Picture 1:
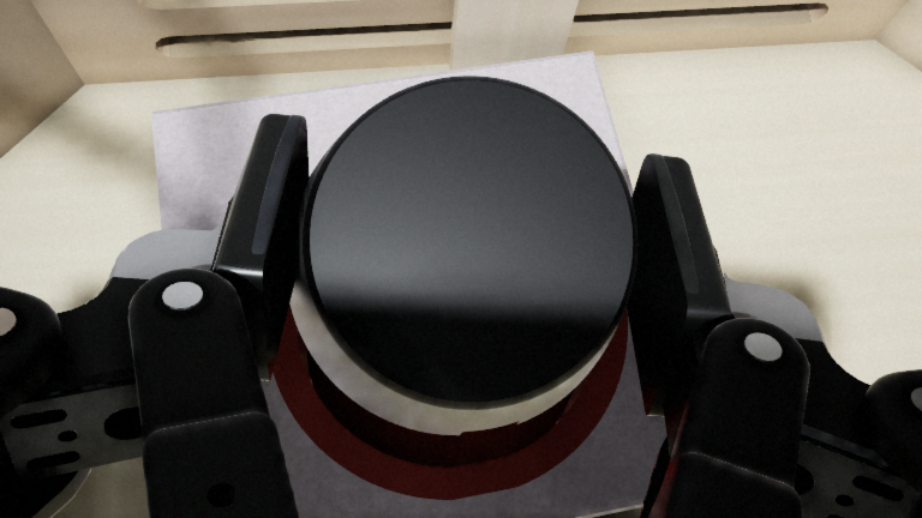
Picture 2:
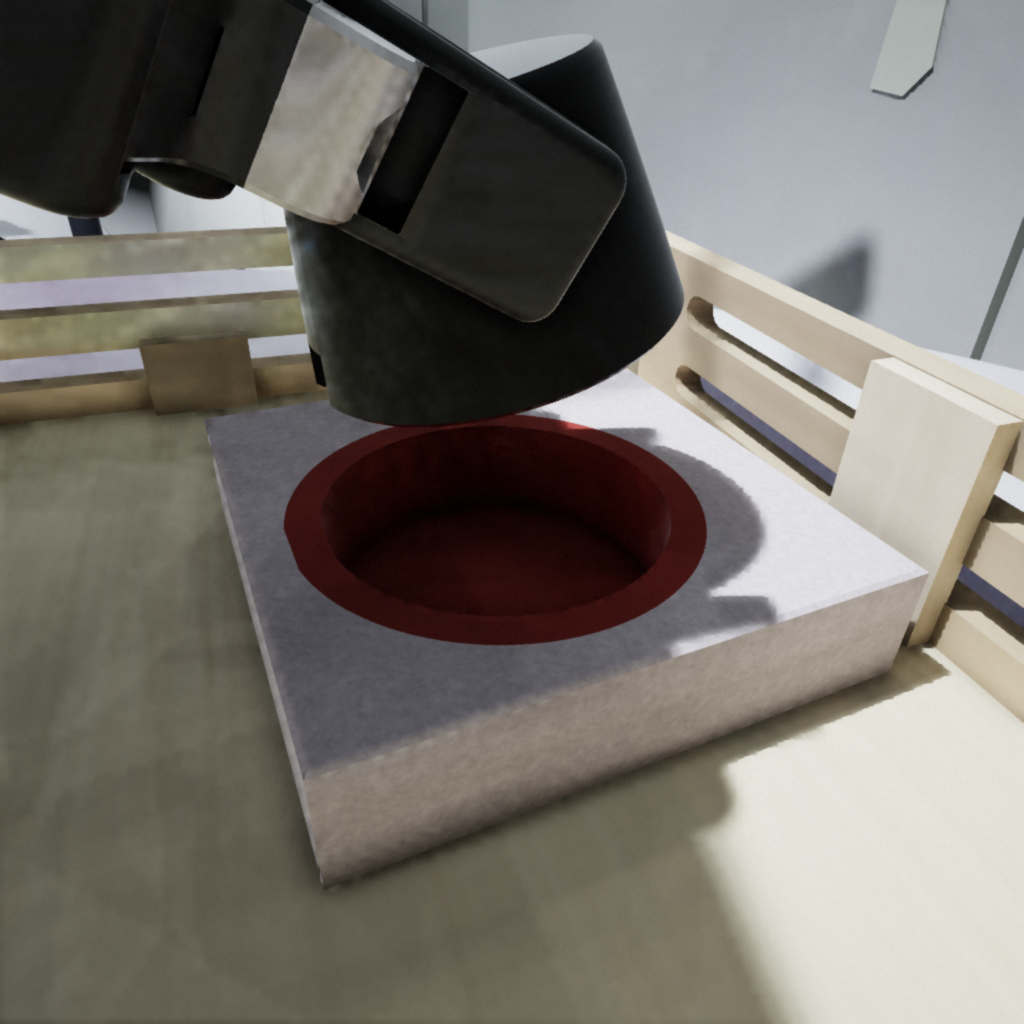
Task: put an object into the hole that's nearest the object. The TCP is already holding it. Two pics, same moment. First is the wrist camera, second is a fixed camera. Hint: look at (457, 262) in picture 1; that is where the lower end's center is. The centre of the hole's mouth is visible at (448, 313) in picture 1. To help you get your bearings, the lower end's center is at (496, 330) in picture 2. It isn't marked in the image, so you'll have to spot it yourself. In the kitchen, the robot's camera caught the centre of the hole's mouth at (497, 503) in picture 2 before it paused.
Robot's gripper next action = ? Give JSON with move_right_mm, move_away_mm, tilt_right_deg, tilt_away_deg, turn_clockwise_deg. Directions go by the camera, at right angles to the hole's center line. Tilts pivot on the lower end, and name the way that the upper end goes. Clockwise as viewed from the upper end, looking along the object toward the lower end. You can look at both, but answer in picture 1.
{"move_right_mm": -0.1, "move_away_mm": 0.7, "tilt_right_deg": -2, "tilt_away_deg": 15, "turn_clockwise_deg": 0}

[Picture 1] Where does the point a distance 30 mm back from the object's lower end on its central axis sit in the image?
(469, 244)

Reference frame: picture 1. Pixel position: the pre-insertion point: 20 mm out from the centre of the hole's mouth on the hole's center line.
(453, 284)

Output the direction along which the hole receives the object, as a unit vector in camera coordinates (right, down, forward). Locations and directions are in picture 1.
[-0.06, 0.35, 0.94]

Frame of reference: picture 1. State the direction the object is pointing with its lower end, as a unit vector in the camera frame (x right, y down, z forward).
[-0.06, 0.09, 0.99]

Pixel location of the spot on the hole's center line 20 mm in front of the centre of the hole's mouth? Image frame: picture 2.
(498, 408)

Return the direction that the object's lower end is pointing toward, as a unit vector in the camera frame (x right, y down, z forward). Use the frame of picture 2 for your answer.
[0.22, 0.78, 0.58]

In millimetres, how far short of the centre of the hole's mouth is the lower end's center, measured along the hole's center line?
34.4 mm

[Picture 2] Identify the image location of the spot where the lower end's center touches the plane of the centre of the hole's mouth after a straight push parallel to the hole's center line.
(493, 503)

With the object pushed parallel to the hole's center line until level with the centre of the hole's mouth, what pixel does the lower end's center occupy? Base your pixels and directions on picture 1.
(449, 316)
